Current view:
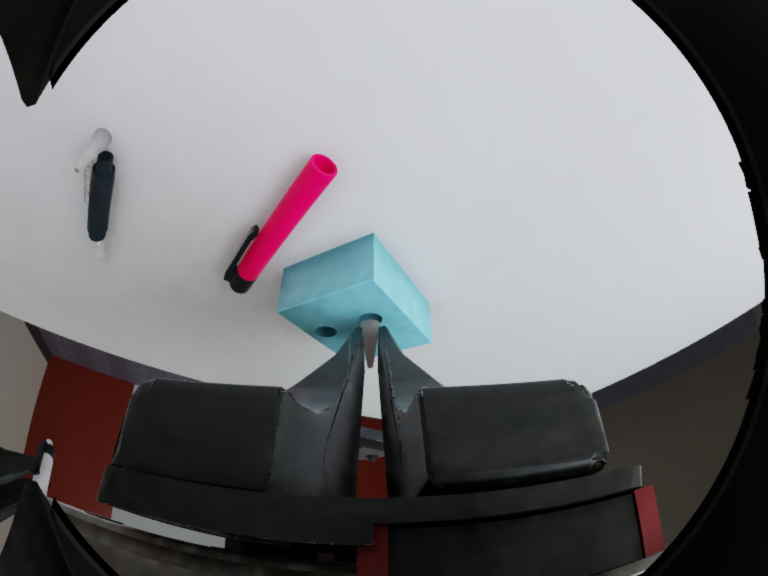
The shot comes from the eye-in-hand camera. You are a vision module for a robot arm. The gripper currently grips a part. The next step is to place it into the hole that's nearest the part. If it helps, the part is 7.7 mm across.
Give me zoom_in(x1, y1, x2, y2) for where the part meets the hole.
zoom_in(320, 280, 420, 380)
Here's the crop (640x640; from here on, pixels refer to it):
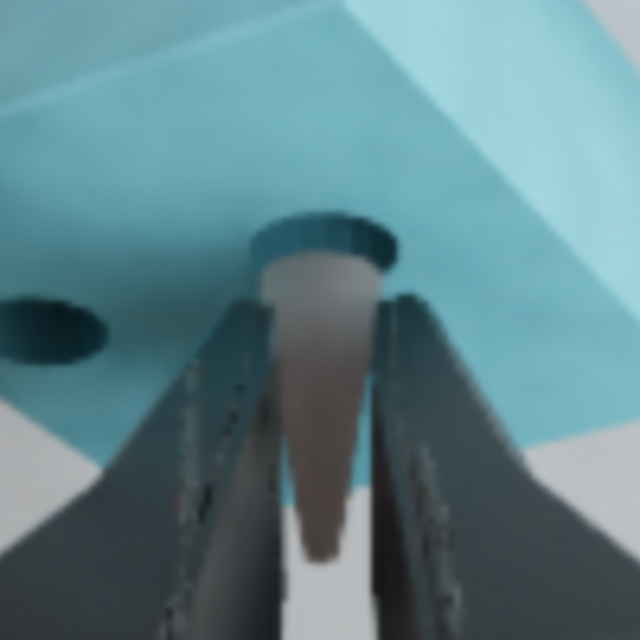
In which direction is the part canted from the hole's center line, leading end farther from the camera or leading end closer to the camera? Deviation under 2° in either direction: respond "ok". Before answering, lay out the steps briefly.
Leading end at (321, 277)
10 mm back along its center line: (321, 422)
If it were straight, that would be at (321, 416)
The difference has a component of 7.1 px farther from the camera
At about 7.13 px/mm, that's 7.1 / 7.13 = 1.0 mm
Its back end leans asin(1.0 / 10) = 6° that way, so its leading end points closer to the camera
Answer: Closer
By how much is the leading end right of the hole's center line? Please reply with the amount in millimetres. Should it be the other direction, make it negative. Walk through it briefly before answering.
Leading end at (321, 277), hole at (323, 252)
Gap along the axis ≈ 1.9 mm
Pushed straight in, it lands at (321, 252)
Its miss has a component of 2.2 px left
Scale that way ≈ 15.47 px/mm
Offset = 2.2 / 15.47 = 0.1 mm
Answer: -0.1
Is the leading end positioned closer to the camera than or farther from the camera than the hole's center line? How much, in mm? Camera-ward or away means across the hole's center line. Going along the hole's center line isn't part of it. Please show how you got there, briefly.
Leading end at (321, 277), hole at (323, 252)
Gap along the axis ≈ 1.9 mm
Pushed straight in, it lands at (321, 252)
Its miss has a component of 0.3 px farther from the camera
Scale that way ≈ 7.84 px/mm
Offset = 0.3 / 7.84 = 0.0 mm
Answer: 0.0 mm
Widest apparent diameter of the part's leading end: 119 px
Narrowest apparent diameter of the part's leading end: 49 px
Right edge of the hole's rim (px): (400, 251)
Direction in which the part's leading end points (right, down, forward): [-0.02, -0.87, 0.49]
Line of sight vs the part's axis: 66°
